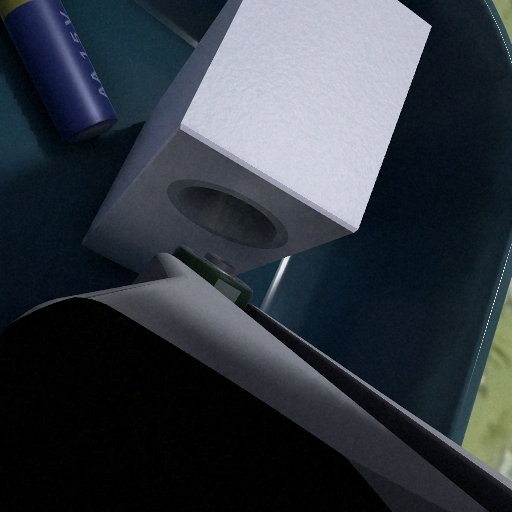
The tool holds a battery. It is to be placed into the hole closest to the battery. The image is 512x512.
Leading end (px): x=222, y=259
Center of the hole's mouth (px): x=227, y=216
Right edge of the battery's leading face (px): x=257, y=281
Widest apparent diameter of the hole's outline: 107 px
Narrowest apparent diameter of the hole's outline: 39 px
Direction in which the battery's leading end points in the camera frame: [0.54, -0.84, -0.01]
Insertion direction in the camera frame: [0.37, -0.87, 0.33]
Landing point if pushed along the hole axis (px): x=238, y=222
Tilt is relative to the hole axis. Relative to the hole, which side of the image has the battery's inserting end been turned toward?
Right
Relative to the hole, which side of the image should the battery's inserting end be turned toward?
Left
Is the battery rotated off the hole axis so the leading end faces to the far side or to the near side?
Near side
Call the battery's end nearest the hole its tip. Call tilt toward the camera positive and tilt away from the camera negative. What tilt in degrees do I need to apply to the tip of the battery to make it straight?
-20°
